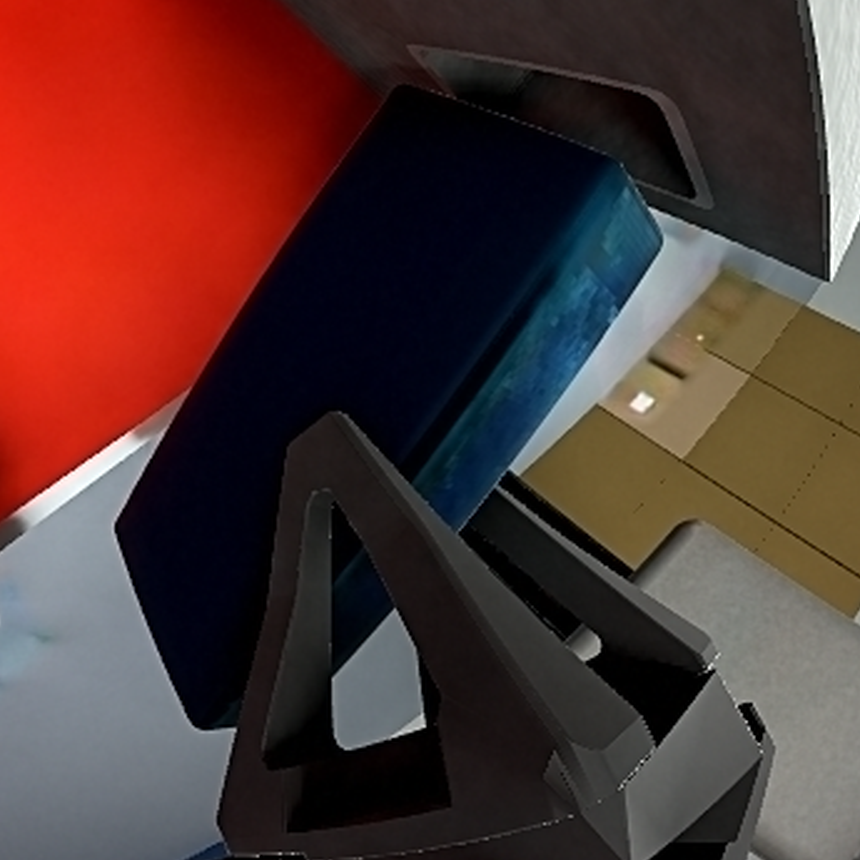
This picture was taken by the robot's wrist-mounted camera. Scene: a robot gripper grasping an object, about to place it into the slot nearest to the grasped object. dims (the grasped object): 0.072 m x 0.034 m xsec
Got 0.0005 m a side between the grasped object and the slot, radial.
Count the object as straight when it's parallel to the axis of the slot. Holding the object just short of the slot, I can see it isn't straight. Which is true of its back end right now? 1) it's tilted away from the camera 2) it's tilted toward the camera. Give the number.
1
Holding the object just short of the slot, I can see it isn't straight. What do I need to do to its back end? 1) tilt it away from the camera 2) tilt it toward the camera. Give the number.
2
